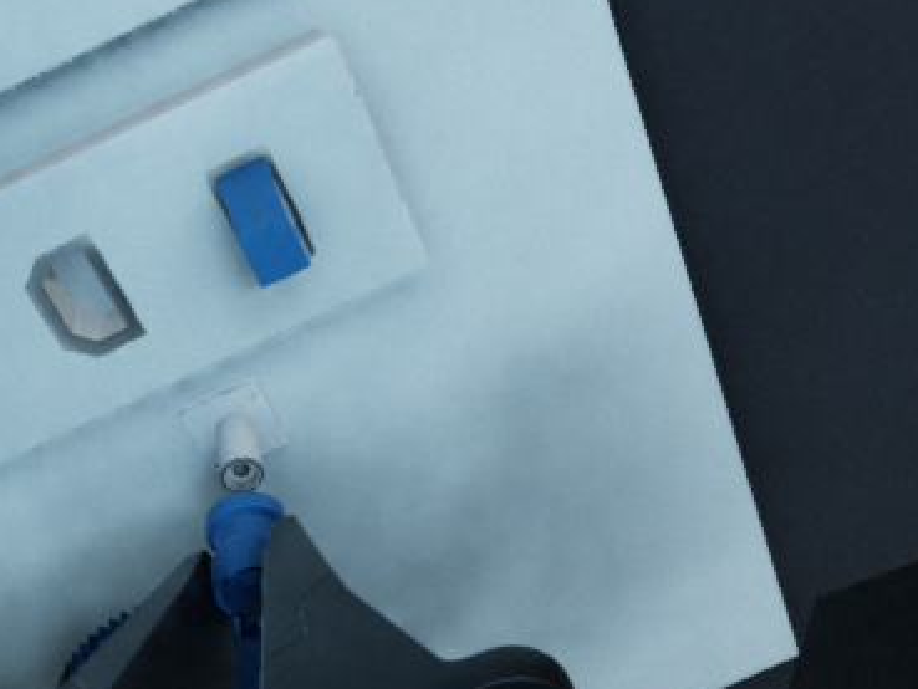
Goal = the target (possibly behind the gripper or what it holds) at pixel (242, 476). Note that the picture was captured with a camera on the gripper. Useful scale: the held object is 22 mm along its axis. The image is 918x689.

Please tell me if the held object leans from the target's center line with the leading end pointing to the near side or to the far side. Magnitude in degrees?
near side, 8 degrees
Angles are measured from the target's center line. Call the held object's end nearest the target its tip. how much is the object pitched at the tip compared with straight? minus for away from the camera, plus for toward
+8°
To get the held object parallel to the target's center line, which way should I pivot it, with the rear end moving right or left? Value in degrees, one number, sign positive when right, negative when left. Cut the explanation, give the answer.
1
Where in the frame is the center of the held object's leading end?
[245, 518]
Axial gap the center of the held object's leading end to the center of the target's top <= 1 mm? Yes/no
no
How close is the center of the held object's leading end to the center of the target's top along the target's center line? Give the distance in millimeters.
11.9 mm
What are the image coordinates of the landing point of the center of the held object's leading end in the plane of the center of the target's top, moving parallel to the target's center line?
[238, 475]
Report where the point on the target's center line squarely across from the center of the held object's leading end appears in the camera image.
[248, 520]
